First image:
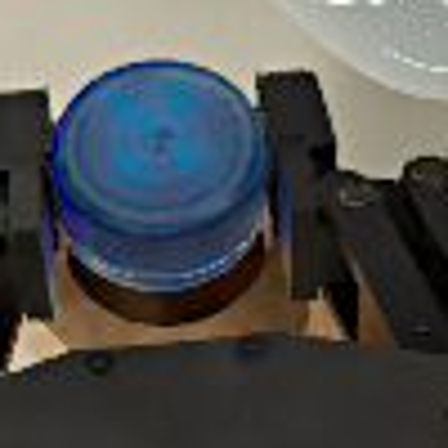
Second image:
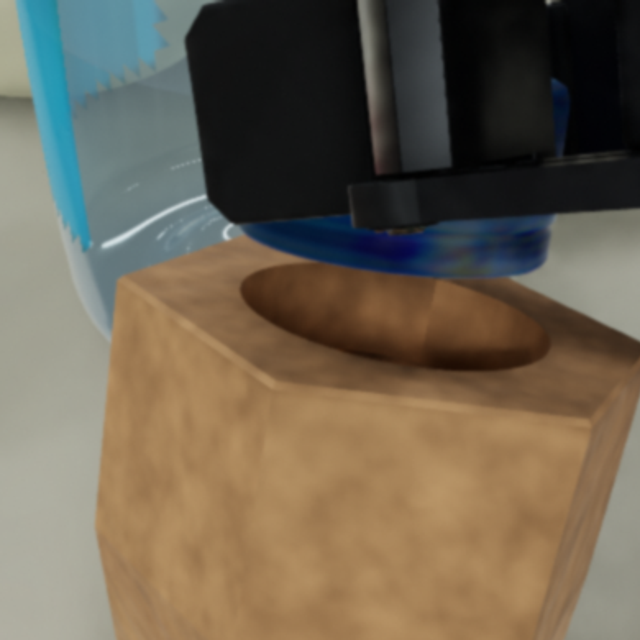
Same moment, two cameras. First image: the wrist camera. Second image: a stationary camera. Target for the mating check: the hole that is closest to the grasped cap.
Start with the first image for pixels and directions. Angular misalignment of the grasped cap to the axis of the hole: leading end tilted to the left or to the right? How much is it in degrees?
Left, 1 degree
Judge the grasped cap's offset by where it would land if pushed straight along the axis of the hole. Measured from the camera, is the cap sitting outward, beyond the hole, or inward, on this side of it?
Outward
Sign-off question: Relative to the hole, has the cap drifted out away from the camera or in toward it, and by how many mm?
Out away from the camera, 1.8 mm
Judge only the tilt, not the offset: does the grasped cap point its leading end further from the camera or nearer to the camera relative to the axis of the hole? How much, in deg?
Nearer, 5 degrees
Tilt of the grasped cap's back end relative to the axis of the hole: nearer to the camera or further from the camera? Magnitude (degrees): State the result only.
Further, 5 degrees
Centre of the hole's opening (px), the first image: (165, 230)
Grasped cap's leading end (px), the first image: (161, 201)
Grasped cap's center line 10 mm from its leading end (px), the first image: (159, 166)
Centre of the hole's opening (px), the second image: (396, 311)
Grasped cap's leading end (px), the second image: (392, 241)
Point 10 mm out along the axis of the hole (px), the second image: (415, 216)
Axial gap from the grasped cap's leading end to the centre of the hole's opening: 0.69 cm
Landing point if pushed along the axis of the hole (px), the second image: (379, 307)
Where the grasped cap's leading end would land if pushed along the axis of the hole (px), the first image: (162, 220)
